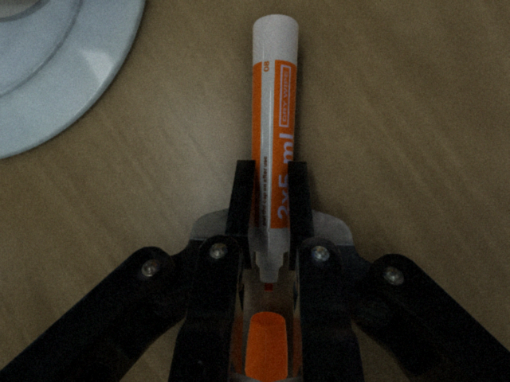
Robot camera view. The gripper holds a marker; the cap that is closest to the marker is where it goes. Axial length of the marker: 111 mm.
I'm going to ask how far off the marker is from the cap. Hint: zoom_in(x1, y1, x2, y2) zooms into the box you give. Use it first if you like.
zoom_in(170, 190, 340, 360)
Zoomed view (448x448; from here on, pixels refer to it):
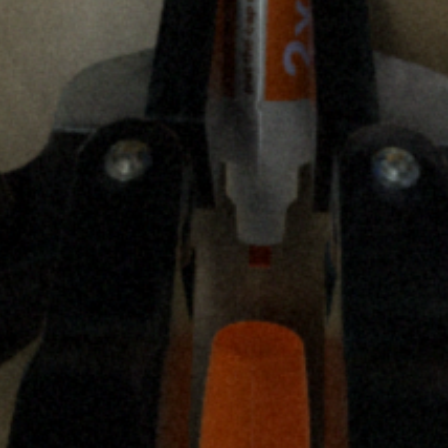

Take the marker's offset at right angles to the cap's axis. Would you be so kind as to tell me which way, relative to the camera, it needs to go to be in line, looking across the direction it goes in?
Away from the camera

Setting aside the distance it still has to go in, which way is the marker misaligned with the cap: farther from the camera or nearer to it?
Nearer
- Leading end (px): (259, 271)
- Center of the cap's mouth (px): (258, 340)
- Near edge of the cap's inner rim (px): (257, 359)
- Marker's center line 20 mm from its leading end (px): (262, 149)
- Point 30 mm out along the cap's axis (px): (265, 158)
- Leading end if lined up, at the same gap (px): (261, 267)
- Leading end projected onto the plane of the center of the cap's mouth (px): (256, 345)
